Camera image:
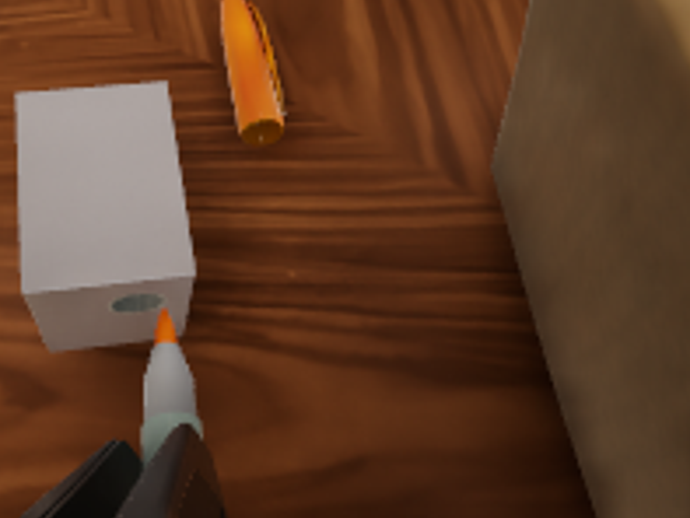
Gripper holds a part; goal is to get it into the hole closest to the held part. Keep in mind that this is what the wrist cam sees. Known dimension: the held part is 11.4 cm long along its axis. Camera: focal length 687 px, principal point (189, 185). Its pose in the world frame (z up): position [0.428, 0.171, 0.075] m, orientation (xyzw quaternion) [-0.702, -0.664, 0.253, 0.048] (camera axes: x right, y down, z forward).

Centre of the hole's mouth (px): (137, 303)
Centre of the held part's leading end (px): (163, 308)
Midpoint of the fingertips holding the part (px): (156, 445)
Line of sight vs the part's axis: 60°
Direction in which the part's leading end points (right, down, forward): [-0.07, -0.77, 0.64]
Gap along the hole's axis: 3 mm
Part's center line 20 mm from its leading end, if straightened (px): (175, 403)
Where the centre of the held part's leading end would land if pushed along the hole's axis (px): (162, 295)
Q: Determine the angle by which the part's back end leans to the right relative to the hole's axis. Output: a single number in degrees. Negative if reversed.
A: -4
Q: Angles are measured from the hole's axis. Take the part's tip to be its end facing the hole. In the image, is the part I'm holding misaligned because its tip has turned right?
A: Yes
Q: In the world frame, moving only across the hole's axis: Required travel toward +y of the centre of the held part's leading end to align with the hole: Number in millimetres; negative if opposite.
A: -6
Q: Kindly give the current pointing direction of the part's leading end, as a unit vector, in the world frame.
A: [-0.96, -0.15, -0.22]
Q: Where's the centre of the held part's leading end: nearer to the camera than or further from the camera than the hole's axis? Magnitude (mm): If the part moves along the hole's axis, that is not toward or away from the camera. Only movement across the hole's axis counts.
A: Can't tell exactly from this view: somewhere between 6 mm nearer and 5 mm further. I'd look again from closer, or from another side.
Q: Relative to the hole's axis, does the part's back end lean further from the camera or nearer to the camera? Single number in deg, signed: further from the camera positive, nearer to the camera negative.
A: -12
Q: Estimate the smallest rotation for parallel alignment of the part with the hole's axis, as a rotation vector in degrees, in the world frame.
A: [-2, 13, 0]
